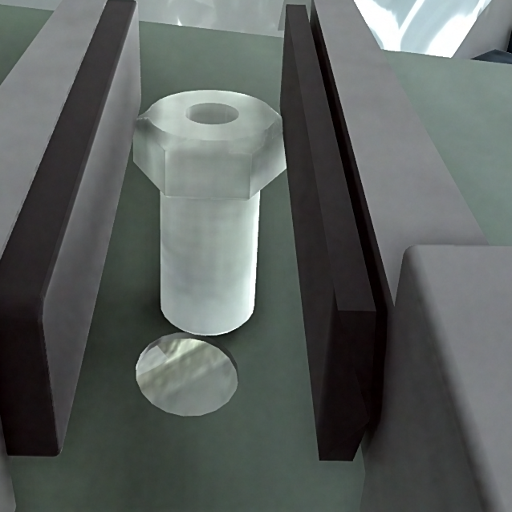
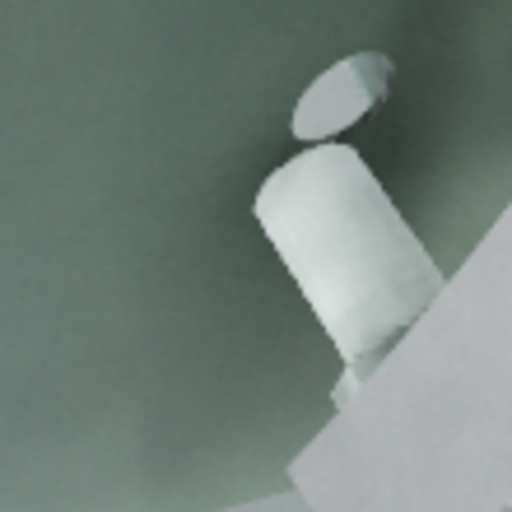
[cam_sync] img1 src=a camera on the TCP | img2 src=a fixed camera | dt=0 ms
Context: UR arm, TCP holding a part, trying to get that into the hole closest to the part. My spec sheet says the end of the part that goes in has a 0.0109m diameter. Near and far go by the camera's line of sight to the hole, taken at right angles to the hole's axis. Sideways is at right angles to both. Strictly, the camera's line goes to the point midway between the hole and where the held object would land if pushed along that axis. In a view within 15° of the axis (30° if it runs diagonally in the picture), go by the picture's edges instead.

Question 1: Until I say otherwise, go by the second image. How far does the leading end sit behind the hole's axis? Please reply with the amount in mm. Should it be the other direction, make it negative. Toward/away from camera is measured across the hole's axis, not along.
3.0

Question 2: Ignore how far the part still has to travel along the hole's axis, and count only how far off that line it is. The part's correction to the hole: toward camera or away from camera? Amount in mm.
Toward camera, 3.0 mm.

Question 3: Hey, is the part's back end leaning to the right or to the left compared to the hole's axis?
left

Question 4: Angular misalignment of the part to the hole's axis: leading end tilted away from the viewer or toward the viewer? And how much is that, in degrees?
toward, 8.1°

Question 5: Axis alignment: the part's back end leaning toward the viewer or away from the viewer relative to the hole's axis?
away
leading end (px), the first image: [207, 307]
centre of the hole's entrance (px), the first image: [187, 372]
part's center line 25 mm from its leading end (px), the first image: [211, 113]
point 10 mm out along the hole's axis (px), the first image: [196, 306]
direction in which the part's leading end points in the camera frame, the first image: [-0.03, 0.92, 0.38]
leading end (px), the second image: [302, 177]
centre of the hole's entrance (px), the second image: [343, 100]
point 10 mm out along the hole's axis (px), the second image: [405, 173]
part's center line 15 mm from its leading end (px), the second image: [386, 306]
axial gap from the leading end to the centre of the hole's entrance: 2.0 mm
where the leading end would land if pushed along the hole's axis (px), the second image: [291, 163]
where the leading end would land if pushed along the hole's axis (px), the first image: [205, 319]
